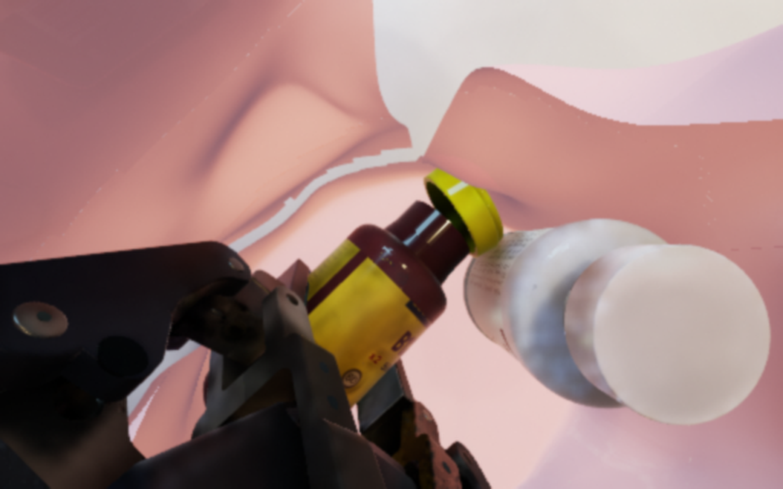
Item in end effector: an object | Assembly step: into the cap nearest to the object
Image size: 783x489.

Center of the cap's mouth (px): (449, 217)
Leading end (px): (441, 228)
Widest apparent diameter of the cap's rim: 85 px
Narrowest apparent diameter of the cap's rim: 17 px
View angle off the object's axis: 75°
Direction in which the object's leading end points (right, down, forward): [0.71, -0.70, 0.13]
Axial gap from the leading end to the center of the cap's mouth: 5.3 mm
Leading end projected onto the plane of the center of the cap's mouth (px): (451, 221)
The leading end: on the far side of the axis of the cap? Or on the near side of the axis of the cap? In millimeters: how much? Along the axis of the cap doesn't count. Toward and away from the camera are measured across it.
Hard to tell from this view: somewhere between 4.0 mm to the near side and 10.0 mm to the far side. A closer look or another angle would help.
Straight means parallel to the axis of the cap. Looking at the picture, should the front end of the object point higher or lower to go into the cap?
lower
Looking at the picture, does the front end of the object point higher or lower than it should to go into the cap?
higher
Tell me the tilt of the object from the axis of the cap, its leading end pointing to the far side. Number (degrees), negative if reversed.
6
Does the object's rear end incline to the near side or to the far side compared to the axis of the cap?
Near side
